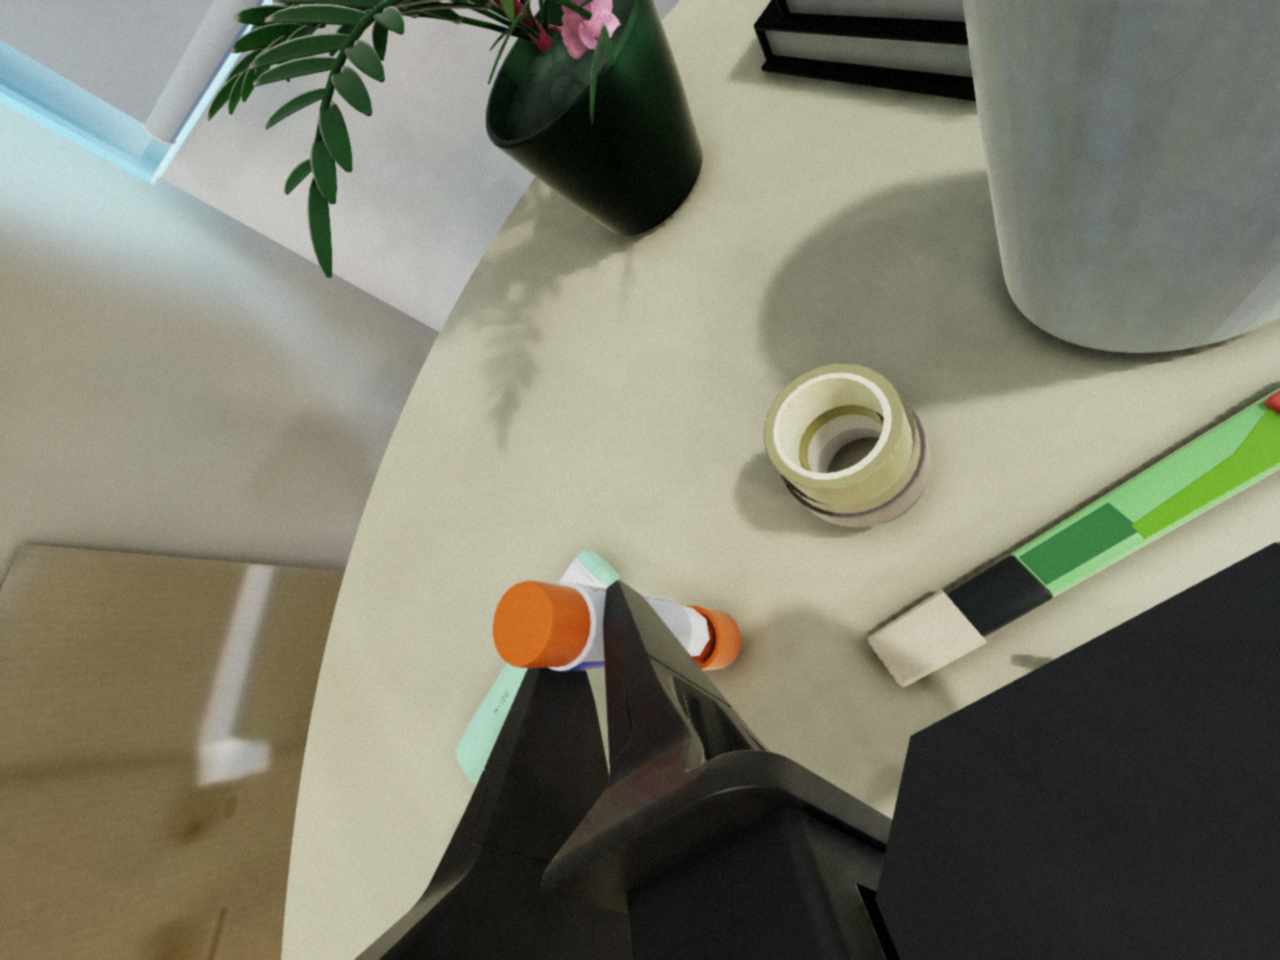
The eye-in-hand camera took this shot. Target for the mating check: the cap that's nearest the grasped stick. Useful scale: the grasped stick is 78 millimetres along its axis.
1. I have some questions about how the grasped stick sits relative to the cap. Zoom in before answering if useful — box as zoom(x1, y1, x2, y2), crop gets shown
zoom(650, 560, 770, 680)
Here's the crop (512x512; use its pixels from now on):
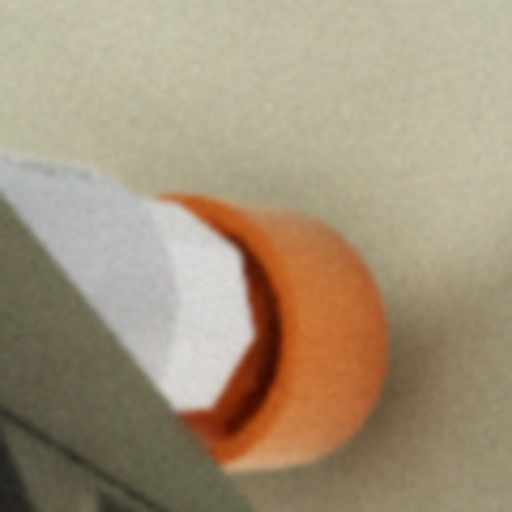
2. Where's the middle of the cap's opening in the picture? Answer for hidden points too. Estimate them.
[178, 331]
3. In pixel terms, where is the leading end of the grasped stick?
[158, 310]
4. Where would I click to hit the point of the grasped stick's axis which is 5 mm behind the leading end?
[129, 309]
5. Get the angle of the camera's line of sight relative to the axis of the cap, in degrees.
28
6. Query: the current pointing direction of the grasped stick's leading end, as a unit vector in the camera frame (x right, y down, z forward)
[0.54, 0.27, 0.80]
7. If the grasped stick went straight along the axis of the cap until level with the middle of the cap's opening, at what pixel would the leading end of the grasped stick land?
[173, 311]
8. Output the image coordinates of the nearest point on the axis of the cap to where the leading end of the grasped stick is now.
[163, 330]
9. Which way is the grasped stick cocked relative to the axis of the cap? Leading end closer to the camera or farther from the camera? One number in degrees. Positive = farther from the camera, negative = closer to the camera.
1
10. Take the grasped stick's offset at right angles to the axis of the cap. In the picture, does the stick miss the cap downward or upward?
It misses upward in the picture.
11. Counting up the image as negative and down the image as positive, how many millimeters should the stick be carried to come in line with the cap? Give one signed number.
+1 mm
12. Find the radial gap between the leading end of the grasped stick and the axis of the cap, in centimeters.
0.2
